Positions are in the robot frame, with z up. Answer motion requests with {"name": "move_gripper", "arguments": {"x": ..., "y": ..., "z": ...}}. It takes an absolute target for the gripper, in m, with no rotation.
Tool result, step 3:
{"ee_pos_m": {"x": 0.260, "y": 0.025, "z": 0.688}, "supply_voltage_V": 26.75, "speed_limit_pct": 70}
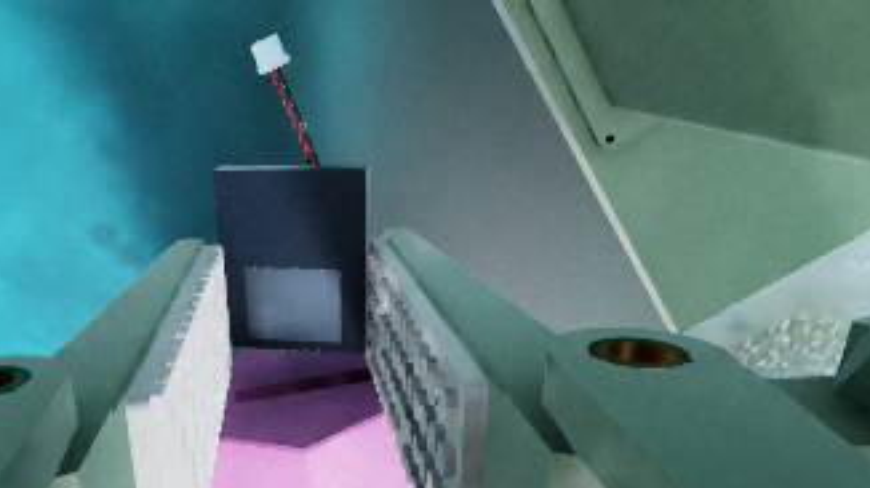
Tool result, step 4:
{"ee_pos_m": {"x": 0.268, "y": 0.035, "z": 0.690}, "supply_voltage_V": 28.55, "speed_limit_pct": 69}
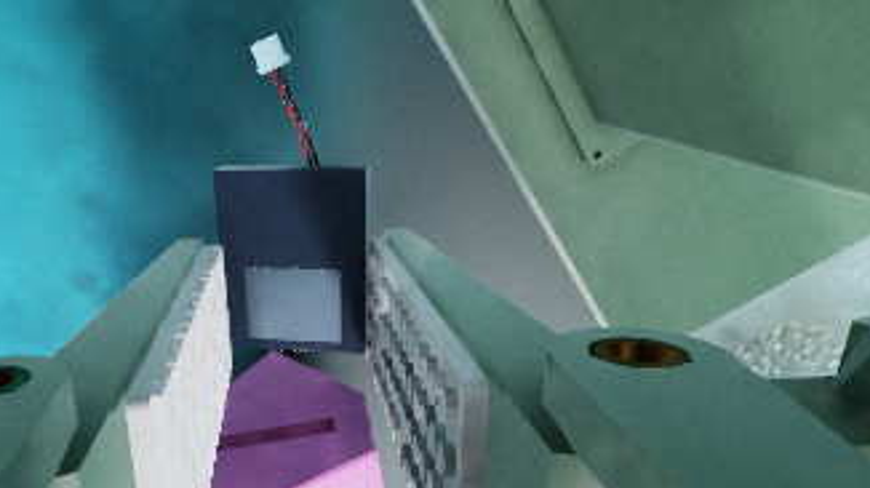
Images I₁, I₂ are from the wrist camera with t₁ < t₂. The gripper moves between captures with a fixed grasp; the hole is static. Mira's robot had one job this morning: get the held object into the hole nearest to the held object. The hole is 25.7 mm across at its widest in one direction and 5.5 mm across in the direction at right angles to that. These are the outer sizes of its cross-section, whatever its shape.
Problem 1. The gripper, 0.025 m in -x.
{"name": "move_gripper", "arguments": {"x": 0.243, "y": 0.035, "z": 0.690}}
